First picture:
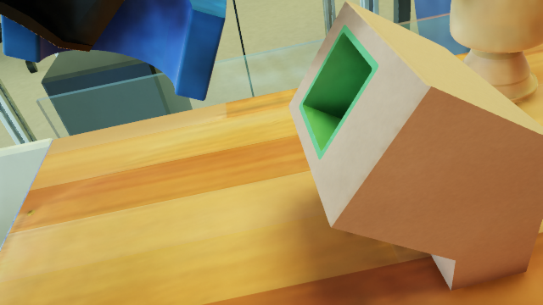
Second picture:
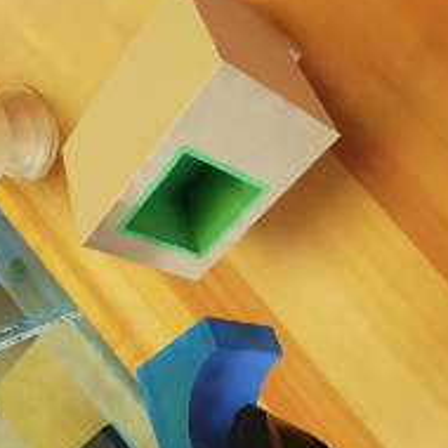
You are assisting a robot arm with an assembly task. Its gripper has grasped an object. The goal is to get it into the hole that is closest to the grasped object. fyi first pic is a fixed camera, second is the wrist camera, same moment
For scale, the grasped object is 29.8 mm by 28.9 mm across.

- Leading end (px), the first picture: (216, 43)
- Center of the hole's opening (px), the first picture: (332, 89)
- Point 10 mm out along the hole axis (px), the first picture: (305, 78)
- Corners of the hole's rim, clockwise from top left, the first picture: (343, 31), (372, 69), (321, 152), (302, 104)
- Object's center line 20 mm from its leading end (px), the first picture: (155, 27)
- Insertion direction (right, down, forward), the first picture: [0.89, 0.28, 0.35]
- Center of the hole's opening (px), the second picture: (193, 208)
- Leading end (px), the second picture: (204, 346)
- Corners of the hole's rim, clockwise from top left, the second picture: (184, 152), (263, 189), (201, 254), (123, 228)
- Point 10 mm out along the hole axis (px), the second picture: (202, 233)
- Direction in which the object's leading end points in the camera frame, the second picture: [-0.33, -0.84, 0.43]
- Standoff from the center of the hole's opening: 37.0 mm
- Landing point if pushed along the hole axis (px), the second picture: (175, 250)
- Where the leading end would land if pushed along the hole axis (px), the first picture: (313, 81)
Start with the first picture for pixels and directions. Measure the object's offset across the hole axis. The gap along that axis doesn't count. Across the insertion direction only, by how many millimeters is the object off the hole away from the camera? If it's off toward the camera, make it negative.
+18.0 mm
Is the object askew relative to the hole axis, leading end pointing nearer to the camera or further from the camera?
Nearer
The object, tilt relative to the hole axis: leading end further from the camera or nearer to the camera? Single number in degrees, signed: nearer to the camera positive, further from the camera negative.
+6
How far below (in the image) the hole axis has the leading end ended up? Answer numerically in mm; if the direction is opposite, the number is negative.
-0.1
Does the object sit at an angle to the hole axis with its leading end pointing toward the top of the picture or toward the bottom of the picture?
Up
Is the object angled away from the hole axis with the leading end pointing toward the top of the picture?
Yes
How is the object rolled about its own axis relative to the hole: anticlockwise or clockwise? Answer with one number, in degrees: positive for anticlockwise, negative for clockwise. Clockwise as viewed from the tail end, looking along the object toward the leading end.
-4
